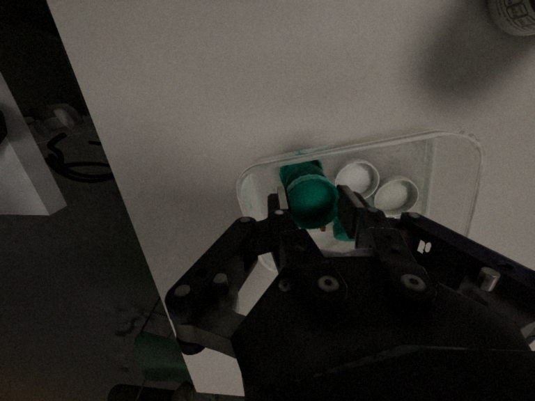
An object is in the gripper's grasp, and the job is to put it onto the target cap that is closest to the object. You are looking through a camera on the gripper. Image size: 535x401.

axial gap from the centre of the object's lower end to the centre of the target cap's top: 34.1 mm
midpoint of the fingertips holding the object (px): (309, 198)
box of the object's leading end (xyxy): [283, 173, 336, 220]
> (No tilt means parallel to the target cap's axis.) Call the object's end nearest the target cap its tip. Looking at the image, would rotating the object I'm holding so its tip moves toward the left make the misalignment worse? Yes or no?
Yes
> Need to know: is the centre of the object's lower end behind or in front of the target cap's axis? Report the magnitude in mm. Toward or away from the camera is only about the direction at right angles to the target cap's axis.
in front, 7.2 mm
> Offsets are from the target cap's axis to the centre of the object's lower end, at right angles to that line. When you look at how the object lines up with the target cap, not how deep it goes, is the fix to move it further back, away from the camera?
Yes
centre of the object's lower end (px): (309, 198)
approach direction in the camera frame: [0.08, -0.47, 0.88]
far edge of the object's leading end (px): (313, 220)
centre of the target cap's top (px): (306, 187)
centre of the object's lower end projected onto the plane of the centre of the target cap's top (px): (306, 180)
